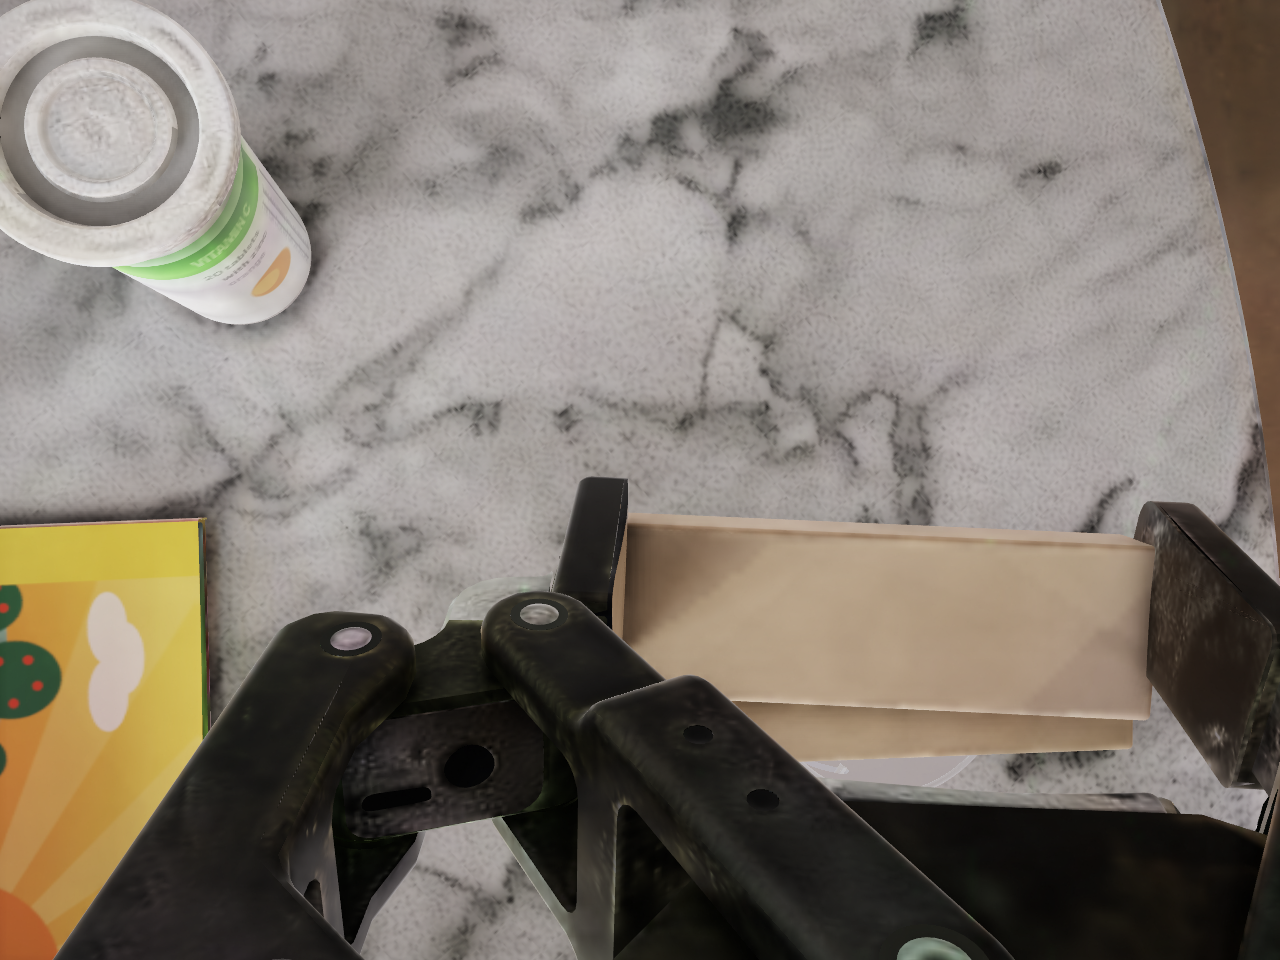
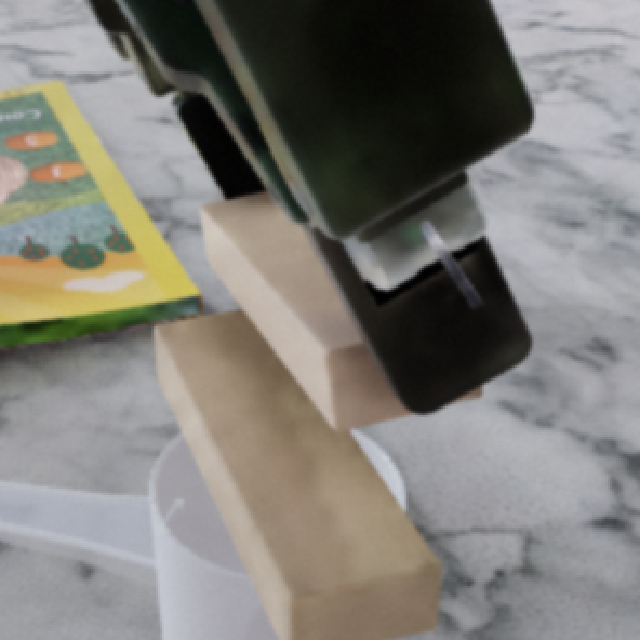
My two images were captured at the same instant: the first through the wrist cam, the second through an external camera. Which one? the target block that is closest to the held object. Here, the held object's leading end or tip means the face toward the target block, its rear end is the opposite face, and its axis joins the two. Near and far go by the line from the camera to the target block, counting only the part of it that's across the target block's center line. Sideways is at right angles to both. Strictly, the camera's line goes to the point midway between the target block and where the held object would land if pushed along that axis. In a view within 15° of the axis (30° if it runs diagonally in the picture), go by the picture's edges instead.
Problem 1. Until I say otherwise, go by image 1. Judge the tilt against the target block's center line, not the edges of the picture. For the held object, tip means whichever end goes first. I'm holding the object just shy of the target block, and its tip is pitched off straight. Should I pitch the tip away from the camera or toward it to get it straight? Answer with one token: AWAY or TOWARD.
TOWARD

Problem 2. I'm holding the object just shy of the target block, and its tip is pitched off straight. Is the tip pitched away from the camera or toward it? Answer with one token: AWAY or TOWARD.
AWAY

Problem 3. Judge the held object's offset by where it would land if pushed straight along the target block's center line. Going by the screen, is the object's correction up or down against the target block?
The correction is down on the screen.

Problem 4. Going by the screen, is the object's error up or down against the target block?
The error is up on the screen.

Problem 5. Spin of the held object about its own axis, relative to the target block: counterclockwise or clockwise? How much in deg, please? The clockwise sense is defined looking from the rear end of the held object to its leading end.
Clockwise, 2 degrees

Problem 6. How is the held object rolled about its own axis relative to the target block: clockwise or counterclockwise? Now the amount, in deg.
Clockwise, 2 degrees

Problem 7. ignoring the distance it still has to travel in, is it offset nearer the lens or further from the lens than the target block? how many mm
nearer the lens, 18 mm
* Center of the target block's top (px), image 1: (921, 683)
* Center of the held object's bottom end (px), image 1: (864, 602)
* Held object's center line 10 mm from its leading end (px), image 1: (877, 616)
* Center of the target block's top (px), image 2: (275, 425)
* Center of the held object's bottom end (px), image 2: (322, 319)
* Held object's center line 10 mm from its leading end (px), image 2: (316, 271)
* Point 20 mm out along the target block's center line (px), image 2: (275, 332)
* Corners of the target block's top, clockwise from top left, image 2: (152, 322), (265, 301), (445, 567), (288, 603)
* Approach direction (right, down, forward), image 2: [0.08, 0.89, 0.45]
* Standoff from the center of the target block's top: 1.1 cm
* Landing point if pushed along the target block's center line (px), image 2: (321, 366)
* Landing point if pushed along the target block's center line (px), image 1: (841, 594)

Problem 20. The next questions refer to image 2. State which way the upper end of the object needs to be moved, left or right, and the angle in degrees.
Right, 8 degrees

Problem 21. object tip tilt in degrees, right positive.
8
